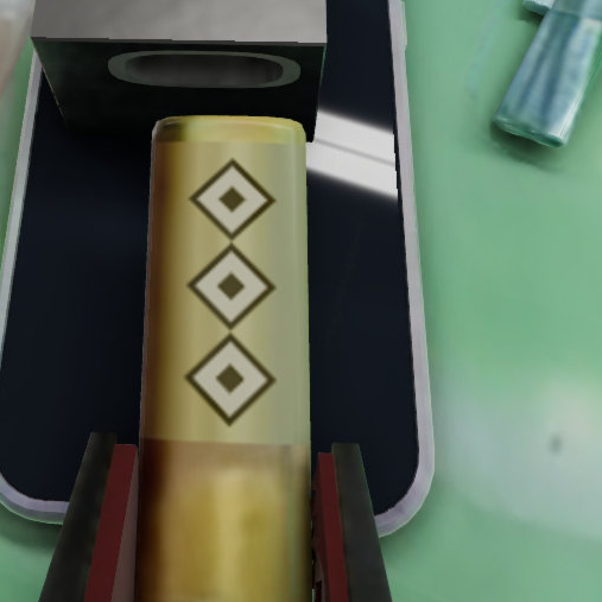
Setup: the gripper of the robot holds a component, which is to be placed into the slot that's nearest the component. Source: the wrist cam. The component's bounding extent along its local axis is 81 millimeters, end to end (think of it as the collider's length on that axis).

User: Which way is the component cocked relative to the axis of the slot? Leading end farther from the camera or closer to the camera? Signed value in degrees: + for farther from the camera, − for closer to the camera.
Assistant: -10.4
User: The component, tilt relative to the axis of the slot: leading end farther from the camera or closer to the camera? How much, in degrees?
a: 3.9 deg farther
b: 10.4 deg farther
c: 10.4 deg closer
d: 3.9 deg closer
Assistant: c
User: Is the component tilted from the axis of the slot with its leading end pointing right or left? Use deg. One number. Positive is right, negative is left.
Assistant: -1.3
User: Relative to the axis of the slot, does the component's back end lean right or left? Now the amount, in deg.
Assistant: right, 1.3 deg
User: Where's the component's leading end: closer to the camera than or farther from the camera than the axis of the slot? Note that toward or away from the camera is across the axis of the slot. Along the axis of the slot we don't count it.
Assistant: closer
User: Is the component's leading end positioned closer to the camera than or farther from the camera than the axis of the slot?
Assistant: closer
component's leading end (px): (228, 121)
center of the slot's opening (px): (203, 70)
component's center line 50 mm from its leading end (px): (223, 470)
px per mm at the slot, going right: 5.9
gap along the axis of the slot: 12.1 mm
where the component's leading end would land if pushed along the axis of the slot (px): (230, 54)
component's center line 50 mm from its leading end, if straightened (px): (216, 470)
